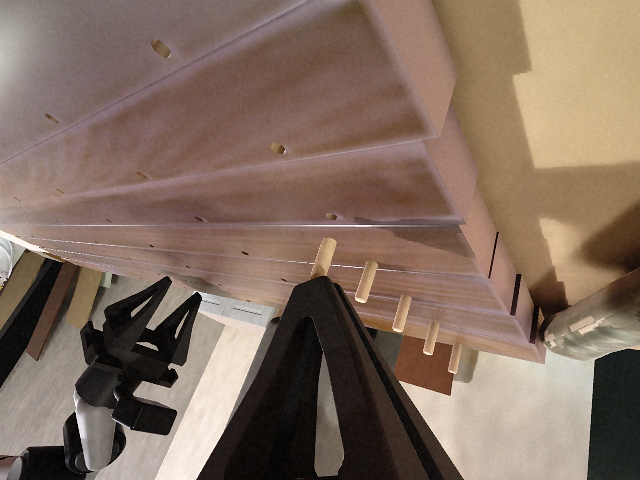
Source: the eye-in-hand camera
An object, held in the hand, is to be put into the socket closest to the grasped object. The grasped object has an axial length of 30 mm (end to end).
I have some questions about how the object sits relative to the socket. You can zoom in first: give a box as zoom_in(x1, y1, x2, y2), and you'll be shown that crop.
zoom_in(280, 180, 400, 300)
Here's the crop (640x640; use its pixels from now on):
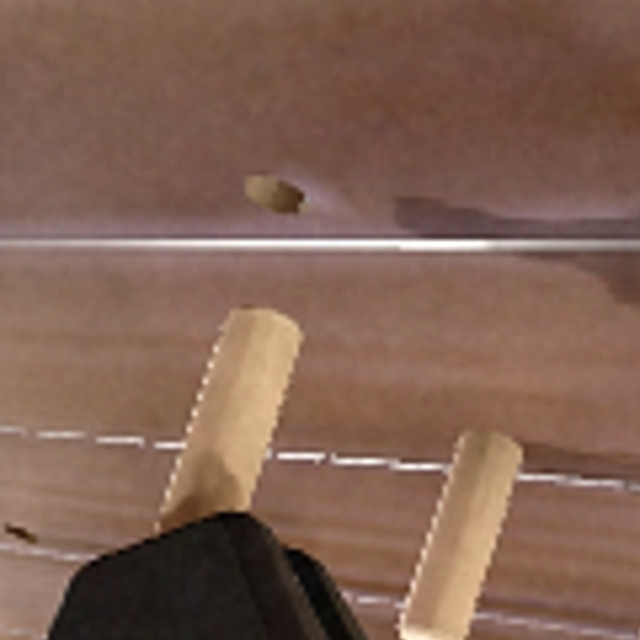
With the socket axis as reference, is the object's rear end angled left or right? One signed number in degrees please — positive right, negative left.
2
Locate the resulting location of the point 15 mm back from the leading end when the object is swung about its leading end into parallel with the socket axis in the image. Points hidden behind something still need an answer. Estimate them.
(195, 508)
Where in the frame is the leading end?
(267, 319)
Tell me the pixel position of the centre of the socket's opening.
(277, 196)
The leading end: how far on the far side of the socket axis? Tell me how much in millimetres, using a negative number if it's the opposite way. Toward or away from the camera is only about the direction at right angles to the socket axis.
-2
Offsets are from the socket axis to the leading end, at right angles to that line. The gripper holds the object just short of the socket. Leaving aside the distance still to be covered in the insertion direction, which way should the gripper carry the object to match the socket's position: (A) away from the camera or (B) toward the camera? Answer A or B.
A
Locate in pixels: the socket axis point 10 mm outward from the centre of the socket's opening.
(232, 311)
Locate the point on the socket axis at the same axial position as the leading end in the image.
(230, 317)
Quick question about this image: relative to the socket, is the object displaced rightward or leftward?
It's displaced rightward.
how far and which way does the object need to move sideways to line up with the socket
3 mm left
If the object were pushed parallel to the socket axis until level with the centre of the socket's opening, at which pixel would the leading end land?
(314, 196)
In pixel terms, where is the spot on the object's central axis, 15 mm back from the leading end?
(202, 514)
